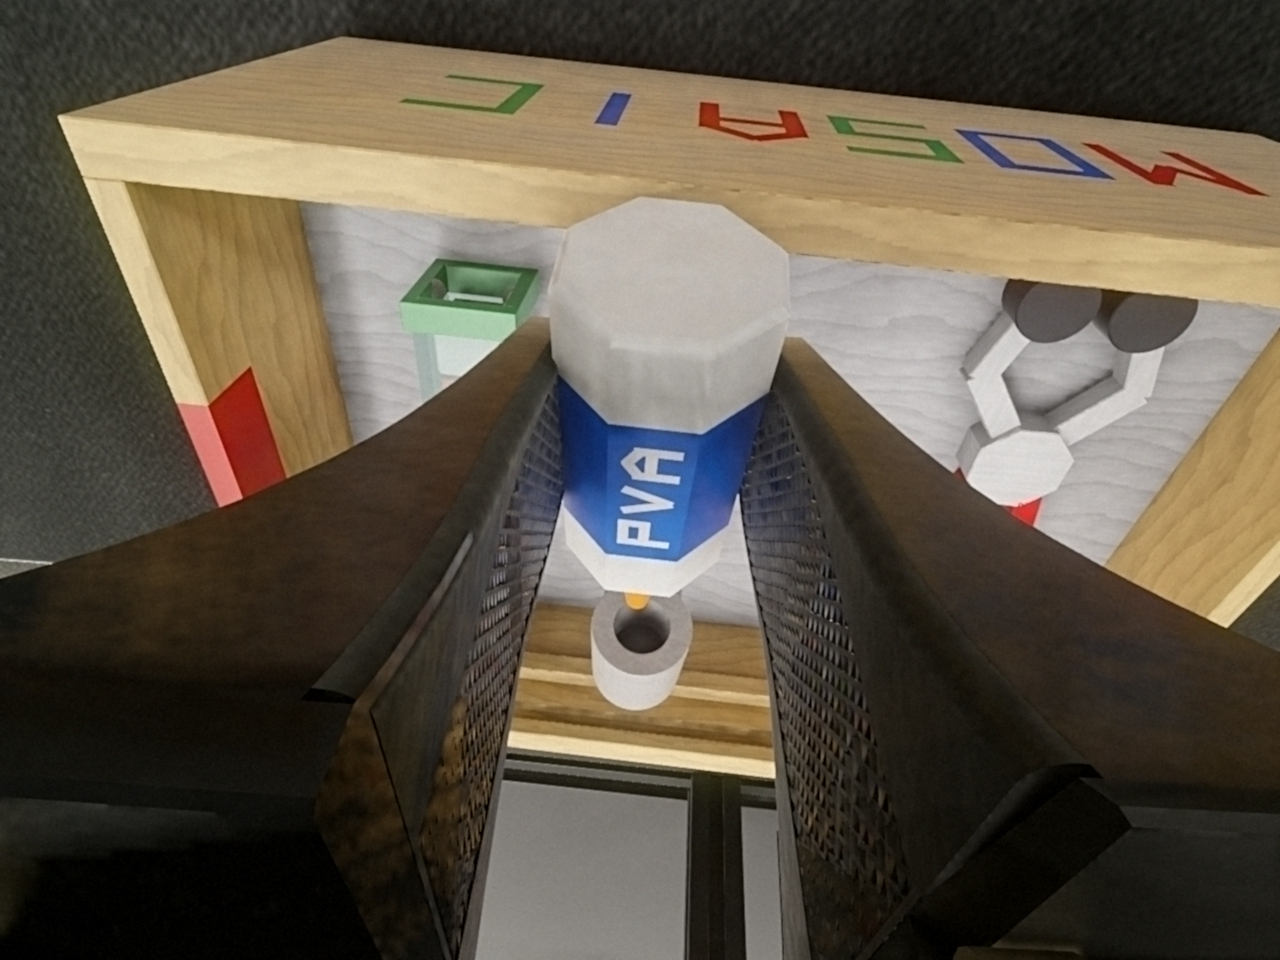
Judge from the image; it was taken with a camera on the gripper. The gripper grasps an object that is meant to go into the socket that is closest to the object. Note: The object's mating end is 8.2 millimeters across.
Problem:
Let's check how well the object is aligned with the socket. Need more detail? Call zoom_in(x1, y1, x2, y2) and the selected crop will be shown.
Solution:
zoom_in(540, 530, 720, 710)
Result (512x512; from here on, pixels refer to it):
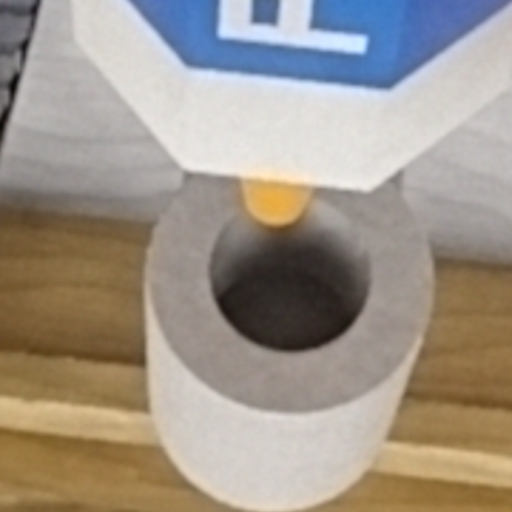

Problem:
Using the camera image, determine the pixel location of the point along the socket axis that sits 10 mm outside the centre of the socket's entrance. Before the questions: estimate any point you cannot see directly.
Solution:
x=297, y=224

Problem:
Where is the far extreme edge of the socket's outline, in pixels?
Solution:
x=300, y=195

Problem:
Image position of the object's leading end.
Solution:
x=275, y=197

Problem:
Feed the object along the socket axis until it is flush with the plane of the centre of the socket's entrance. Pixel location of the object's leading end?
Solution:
x=268, y=255

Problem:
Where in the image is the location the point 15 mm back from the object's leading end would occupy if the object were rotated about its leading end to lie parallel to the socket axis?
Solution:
x=287, y=108

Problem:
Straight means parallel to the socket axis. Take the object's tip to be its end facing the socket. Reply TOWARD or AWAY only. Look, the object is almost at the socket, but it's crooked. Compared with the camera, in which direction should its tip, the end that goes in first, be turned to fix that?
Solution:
AWAY

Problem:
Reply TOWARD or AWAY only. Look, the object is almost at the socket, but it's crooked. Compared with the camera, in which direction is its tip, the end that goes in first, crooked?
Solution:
TOWARD

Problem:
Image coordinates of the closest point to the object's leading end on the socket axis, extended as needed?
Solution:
x=299, y=215

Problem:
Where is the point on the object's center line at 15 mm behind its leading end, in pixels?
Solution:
x=287, y=91

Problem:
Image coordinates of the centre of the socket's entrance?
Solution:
x=290, y=272

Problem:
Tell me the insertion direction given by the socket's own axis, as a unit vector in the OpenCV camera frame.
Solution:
[-0.05, 0.52, 0.86]

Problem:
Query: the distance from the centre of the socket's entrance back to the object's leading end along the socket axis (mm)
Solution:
12

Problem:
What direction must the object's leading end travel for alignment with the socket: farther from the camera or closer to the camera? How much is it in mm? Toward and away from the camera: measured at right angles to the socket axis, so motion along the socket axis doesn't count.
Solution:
1 mm closer

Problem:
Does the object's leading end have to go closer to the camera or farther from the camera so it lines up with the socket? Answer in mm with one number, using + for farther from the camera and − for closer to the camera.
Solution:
-1

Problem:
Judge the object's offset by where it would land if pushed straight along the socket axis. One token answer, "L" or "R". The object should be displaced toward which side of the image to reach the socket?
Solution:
R

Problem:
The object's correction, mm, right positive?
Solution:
2 mm

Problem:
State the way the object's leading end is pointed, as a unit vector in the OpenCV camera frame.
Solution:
[-0.05, 0.58, 0.81]
